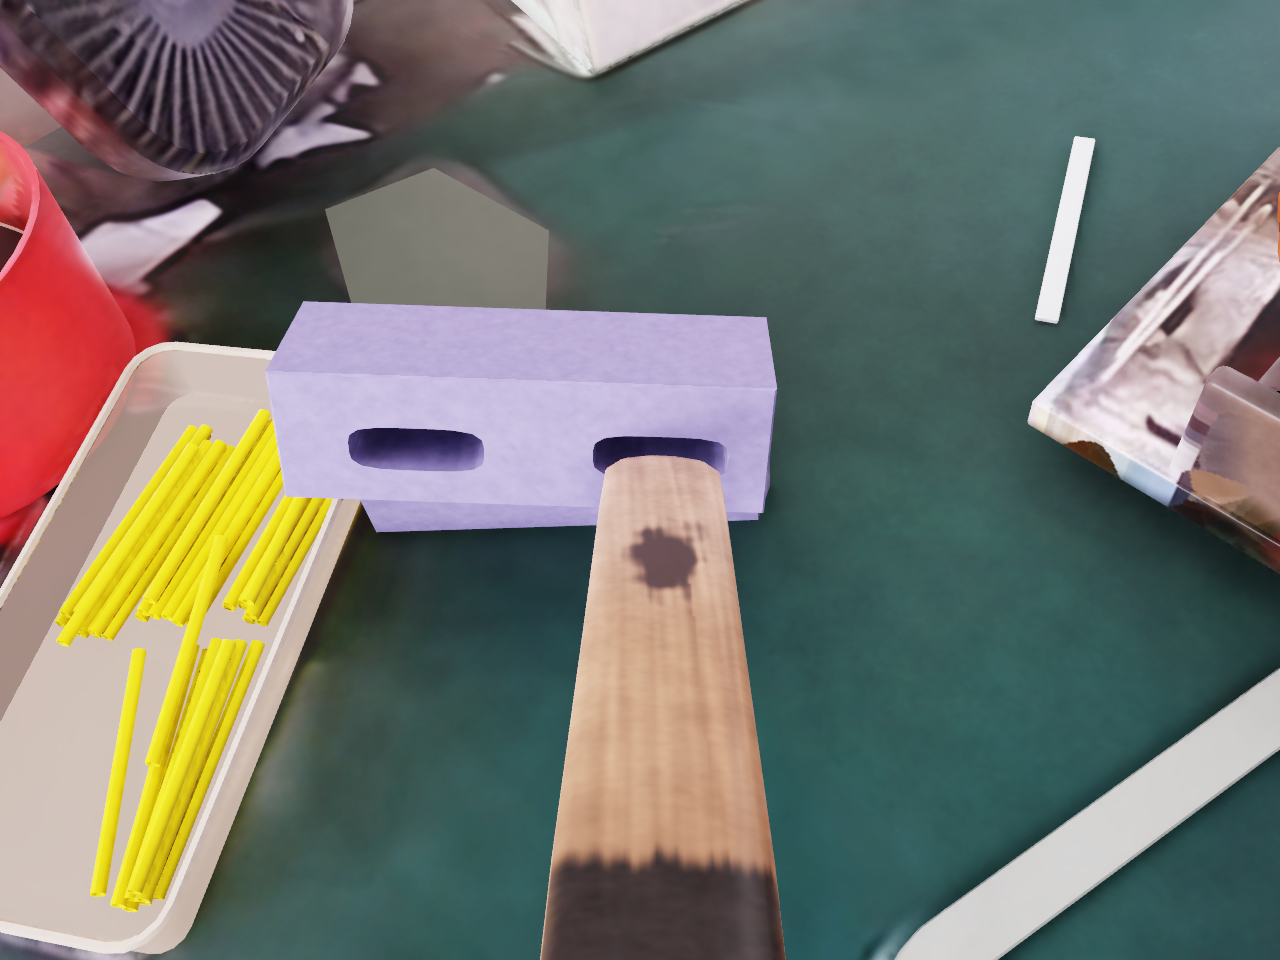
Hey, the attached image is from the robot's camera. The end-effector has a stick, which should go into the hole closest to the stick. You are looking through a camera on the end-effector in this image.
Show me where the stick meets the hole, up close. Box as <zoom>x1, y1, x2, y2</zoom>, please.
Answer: <zoom>350, 290, 860, 800</zoom>
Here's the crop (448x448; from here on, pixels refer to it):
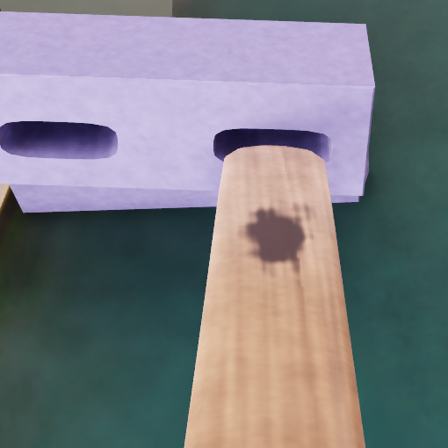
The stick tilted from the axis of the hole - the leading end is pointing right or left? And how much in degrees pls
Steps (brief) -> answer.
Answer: Leading end at (274, 149)
50 mm back along its center line: (274, 278)
If it were straight, that would be at (274, 298)
The difference has a component of 0.2 px right
At about 5.5 px/mm, that's 0.2 / 5.5 = 0.0 mm
Its rear end leans asin(0.0 / 50) = 0° that way
=> 0°
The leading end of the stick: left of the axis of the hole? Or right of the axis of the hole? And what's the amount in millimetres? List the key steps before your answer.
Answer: Leading end at (274, 149), hole at (272, 147)
Gap along the axis ≈ 6.9 mm
Pushed straight in, it lands at (274, 132)
Its miss has a component of 1.8 px right
Scale that way ≈ 4.39 px/mm
Offset = 1.8 / 4.39 = 0.4 mm
=> 0.4 mm right
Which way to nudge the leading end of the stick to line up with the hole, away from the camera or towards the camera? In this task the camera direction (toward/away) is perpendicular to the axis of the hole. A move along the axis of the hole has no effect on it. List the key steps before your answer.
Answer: Leading end at (274, 149), hole at (272, 147)
Gap along the axis ≈ 6.9 mm
Pushed straight in, it lands at (274, 132)
Its miss has a component of 15.5 px towards the camera
Scale that way ≈ 3.7 px/mm
Offset = 15.5 / 3.7 = 4.2 mm
=> away
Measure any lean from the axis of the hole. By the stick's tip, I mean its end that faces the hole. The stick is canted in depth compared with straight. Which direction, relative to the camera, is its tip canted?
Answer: Away from the camera
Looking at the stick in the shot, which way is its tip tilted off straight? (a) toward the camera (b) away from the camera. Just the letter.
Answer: b
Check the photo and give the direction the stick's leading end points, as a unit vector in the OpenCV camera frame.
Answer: [0.02, -0.48, 0.88]
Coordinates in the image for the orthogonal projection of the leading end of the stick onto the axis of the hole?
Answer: (272, 164)
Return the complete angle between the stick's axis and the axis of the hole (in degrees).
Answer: 5
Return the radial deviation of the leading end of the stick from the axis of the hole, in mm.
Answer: 4.2
